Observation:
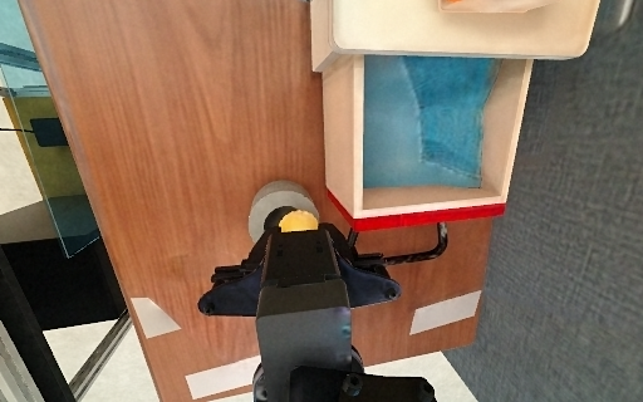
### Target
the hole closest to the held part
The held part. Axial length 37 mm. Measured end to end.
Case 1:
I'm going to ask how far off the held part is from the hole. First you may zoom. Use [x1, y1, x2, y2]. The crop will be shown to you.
[220, 150, 350, 280]
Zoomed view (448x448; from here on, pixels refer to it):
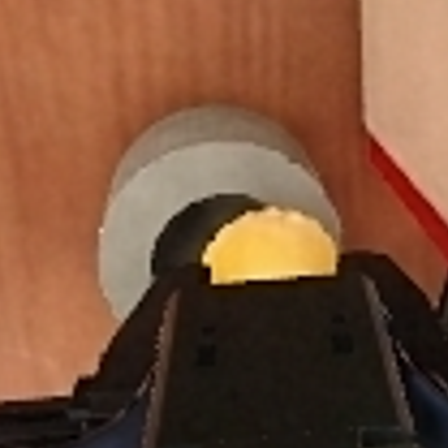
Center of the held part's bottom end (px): (269, 266)
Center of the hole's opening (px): (223, 259)
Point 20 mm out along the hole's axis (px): (228, 296)
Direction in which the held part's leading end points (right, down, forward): [-0.12, -0.37, 0.92]
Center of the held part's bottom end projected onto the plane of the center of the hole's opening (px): (268, 261)
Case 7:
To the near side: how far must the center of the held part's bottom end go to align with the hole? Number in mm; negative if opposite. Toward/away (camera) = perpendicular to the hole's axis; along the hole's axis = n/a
2.8
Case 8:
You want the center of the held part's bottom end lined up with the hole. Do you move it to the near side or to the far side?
Near side
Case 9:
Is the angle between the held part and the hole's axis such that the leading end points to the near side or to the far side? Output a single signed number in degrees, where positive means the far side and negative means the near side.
-4
